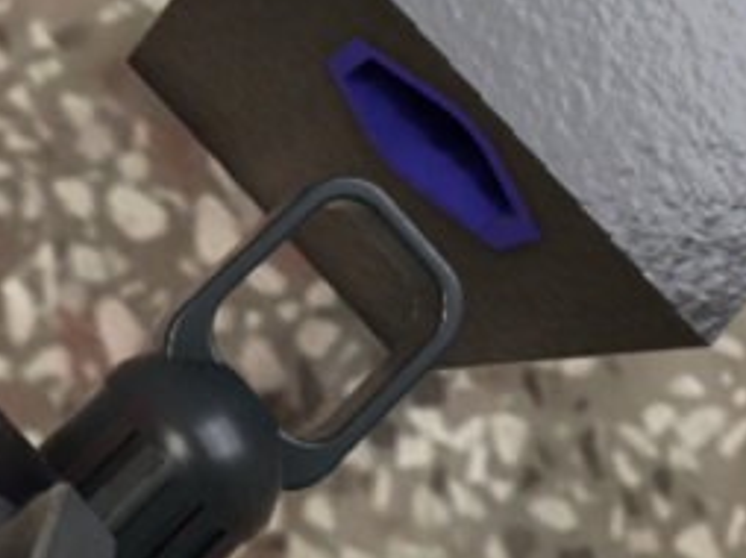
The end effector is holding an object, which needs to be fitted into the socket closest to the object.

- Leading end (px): [406, 231]
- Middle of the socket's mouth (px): [428, 146]
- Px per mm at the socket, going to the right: 6.8
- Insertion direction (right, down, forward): [0.69, -0.62, 0.37]
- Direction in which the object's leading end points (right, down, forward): [0.72, -0.62, 0.30]
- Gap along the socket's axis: 17 mm
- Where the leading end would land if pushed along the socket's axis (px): [483, 151]
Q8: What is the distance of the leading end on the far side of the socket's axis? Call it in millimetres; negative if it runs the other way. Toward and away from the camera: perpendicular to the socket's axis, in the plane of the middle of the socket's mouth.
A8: -11
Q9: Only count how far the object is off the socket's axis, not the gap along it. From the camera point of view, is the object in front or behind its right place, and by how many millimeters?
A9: In front, 11 mm
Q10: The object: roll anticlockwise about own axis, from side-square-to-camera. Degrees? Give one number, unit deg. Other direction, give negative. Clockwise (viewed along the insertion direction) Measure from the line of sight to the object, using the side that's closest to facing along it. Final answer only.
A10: -11
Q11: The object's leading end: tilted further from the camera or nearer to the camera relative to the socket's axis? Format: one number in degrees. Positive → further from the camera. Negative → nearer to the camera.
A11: -4
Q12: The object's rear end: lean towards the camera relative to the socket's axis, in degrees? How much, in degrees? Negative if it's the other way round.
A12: -4
